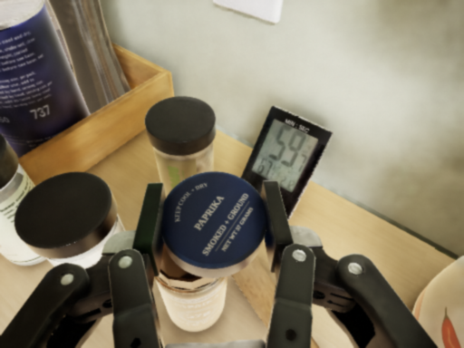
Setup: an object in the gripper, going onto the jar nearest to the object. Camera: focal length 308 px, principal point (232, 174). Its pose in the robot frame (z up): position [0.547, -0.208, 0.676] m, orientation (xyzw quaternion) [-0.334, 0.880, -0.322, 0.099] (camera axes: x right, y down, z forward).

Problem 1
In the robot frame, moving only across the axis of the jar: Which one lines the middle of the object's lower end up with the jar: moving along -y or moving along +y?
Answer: +y

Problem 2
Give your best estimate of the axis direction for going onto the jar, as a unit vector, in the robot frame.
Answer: [0.00, 0.00, -1.00]

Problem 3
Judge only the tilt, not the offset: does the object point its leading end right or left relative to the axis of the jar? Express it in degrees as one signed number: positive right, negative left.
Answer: +1

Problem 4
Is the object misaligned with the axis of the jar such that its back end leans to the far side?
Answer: no

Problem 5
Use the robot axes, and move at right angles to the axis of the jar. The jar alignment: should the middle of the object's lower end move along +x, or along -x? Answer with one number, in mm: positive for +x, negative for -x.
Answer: +9

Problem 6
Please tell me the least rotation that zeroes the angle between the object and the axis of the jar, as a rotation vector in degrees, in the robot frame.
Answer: [4, 3, 0]

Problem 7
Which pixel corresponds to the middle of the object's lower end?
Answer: (213, 227)

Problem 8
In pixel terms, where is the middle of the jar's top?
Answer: (189, 240)

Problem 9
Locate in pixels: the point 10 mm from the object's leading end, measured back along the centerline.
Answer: (213, 217)

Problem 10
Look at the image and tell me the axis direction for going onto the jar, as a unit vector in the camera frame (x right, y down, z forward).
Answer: [-0.04, 0.63, 0.77]

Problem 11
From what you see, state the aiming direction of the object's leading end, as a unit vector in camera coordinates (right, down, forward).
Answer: [-0.04, 0.57, 0.82]

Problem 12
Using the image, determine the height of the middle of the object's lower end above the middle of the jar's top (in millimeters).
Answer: 13

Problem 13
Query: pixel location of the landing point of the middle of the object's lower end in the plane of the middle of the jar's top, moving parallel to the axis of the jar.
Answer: (214, 239)

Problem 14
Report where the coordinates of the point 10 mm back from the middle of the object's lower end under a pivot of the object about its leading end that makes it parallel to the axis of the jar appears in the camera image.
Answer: (213, 216)
